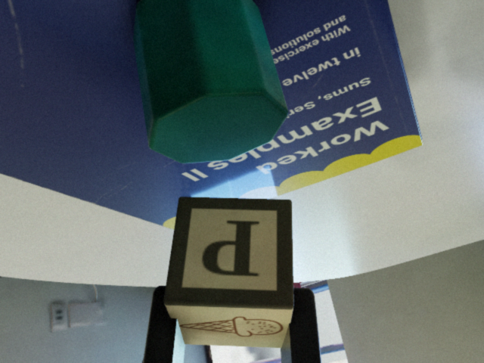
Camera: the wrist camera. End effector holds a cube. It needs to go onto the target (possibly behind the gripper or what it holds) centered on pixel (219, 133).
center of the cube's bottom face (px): (236, 227)
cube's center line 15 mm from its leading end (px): (233, 277)
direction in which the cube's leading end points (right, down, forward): [0.04, -0.81, 0.58]
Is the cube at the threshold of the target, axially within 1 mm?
no
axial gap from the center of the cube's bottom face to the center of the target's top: 26.0 mm
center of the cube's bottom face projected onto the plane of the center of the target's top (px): (220, 146)
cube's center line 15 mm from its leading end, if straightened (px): (247, 279)
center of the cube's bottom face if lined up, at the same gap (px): (236, 217)
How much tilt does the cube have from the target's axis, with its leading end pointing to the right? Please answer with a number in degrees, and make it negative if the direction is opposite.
13
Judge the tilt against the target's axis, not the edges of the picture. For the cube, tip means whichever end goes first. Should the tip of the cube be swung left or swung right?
It should be swung left.
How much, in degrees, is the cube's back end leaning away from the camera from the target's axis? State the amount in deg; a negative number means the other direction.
-14
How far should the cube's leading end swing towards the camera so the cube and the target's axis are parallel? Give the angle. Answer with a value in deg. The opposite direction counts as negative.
14
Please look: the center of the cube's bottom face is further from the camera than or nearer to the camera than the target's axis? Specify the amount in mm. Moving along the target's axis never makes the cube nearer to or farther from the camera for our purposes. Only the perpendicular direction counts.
8.7 mm further
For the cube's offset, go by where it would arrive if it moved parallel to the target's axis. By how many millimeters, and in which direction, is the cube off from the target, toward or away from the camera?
8.7 mm away from the camera
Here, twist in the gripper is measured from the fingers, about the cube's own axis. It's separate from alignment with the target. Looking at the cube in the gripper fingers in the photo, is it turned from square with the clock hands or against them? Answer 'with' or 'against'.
against
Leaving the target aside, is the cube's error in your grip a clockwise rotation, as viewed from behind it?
No
